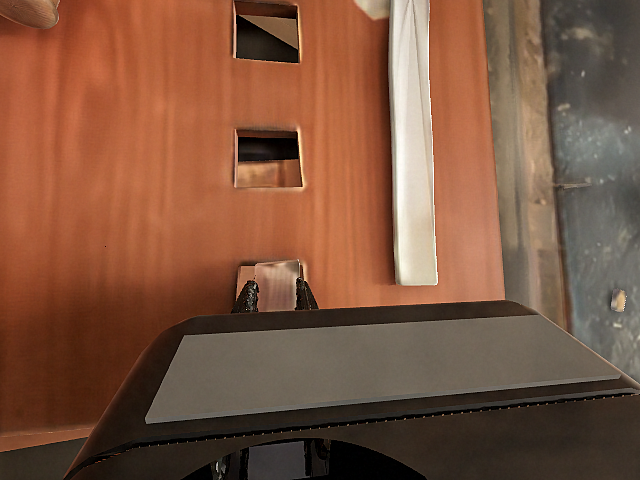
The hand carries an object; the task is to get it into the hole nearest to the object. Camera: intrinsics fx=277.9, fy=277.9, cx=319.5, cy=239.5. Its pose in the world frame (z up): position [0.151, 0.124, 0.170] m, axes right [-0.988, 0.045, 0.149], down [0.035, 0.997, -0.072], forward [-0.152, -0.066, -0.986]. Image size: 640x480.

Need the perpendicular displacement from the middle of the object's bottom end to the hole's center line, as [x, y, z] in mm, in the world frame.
[3.4, 1.3, 0.0]
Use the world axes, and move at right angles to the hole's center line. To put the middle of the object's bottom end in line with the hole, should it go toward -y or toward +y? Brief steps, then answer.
Move to the right ≈ -3.3 mm, along [-1.00, 0.05, 0.00]
Move toward the bottom of the picture ≈ 1.5 mm, along [0.05, 1.00, 0.00]
y: -3.3 × 0.05 + 1.5 × 1.0 = 1.3 mm
Answer: +y
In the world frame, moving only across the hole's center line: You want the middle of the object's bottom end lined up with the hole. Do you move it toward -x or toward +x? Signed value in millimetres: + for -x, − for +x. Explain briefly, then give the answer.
Move to the right ≈ -3.3 mm, along [-1.00, 0.05, 0.00]
Move toward the bottom of the picture ≈ 1.5 mm, along [0.05, 1.00, 0.00]
x: -3.3 × -1.0 + 1.5 × 0.05 = 3.4 mm
Answer: -3.4
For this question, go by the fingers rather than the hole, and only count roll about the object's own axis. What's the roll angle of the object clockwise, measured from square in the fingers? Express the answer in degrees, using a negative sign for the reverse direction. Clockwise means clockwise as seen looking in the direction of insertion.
-1
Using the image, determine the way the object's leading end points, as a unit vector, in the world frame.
[-0.02, -0.18, -0.98]
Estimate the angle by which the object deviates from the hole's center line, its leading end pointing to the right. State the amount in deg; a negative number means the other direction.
1
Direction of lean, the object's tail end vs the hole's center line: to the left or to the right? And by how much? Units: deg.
Left, 1°
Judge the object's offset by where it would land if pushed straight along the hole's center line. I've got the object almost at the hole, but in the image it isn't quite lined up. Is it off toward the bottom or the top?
top
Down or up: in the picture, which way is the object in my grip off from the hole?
up
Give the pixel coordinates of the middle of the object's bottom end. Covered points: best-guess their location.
(276, 293)
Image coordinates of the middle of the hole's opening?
(270, 295)
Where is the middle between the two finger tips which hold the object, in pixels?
(276, 287)
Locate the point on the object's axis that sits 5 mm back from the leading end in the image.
(276, 296)
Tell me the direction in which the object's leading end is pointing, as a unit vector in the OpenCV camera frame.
[-0.13, -0.11, 0.99]
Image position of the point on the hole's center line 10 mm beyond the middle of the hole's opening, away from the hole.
(269, 297)
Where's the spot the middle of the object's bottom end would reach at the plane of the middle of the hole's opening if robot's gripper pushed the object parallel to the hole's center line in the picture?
(276, 292)
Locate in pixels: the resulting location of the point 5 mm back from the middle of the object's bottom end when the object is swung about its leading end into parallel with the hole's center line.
(276, 294)
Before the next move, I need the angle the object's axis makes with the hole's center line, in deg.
10°
